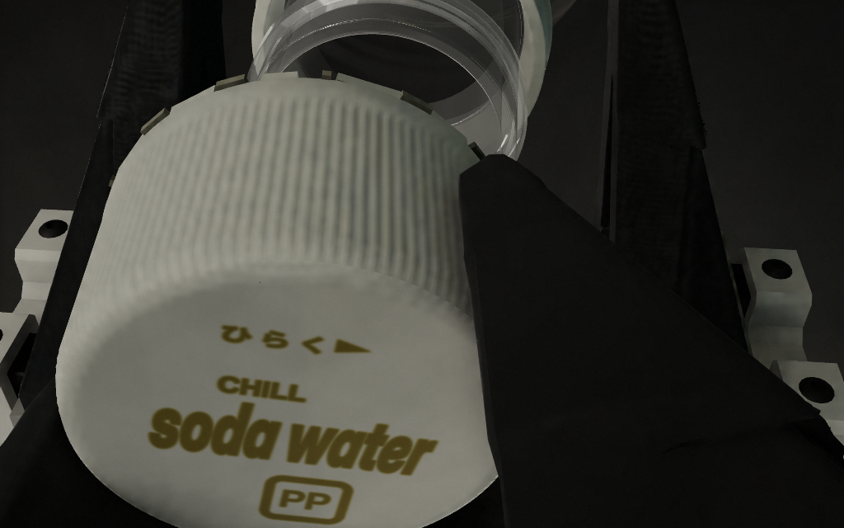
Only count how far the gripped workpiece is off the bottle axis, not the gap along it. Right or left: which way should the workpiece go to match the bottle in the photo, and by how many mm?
Right, 4 mm
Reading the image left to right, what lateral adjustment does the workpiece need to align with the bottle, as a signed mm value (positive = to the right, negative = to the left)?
+4 mm
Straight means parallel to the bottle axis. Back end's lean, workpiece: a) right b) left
a
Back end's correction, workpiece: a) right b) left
b
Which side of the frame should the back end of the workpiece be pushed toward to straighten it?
Left
